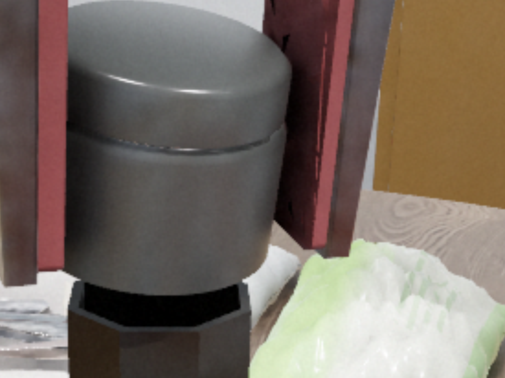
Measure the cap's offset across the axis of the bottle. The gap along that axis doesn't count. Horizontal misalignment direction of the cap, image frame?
left
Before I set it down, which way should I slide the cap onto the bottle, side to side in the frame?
Right
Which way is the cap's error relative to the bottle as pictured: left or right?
Left
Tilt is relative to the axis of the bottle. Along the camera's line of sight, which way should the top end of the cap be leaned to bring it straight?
Away from the camera
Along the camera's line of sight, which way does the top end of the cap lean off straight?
Toward the camera
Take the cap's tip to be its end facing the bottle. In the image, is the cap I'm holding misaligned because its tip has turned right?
No
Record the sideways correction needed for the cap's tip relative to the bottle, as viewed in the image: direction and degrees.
Right, 5°
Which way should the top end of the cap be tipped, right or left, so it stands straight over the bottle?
It should be tipped left.
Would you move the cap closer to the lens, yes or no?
No
